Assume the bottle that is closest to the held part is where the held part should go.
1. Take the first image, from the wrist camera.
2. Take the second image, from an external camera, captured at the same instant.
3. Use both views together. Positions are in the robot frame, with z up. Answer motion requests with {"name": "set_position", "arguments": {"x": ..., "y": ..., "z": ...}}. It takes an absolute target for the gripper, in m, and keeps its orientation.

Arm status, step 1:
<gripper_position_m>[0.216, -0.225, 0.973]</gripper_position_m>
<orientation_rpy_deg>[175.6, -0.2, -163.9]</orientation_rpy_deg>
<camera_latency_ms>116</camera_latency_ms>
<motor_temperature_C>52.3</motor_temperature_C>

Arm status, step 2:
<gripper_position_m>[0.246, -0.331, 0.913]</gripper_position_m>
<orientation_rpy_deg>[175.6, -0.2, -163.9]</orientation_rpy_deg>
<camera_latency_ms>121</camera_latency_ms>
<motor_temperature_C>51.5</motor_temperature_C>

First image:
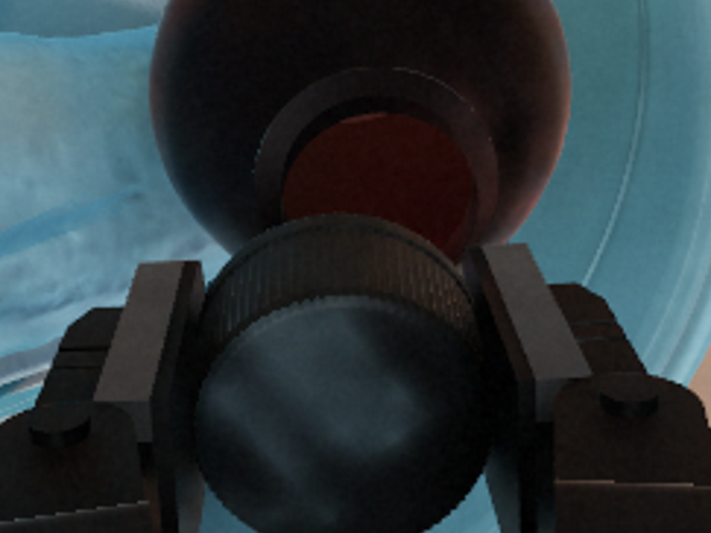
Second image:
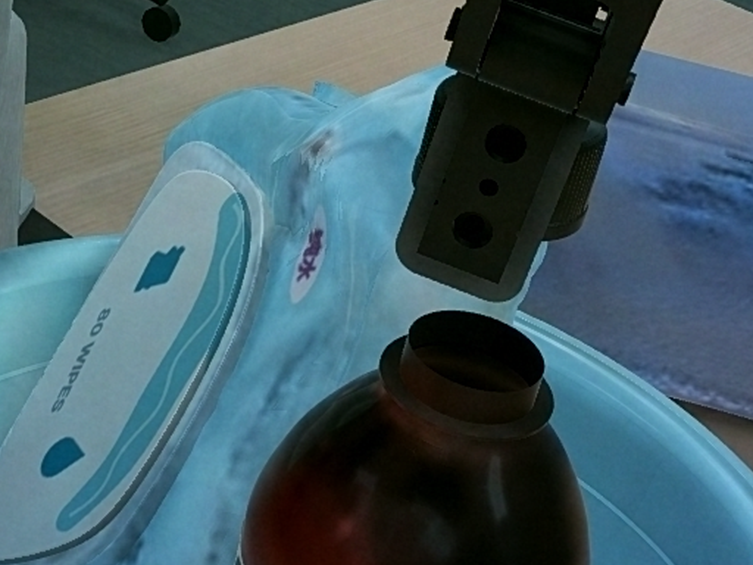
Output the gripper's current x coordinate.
0.246
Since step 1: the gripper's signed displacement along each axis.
[0.030, -0.106, -0.060]
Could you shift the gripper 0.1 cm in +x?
{"name": "set_position", "arguments": {"x": 0.247, "y": -0.331, "z": 0.913}}
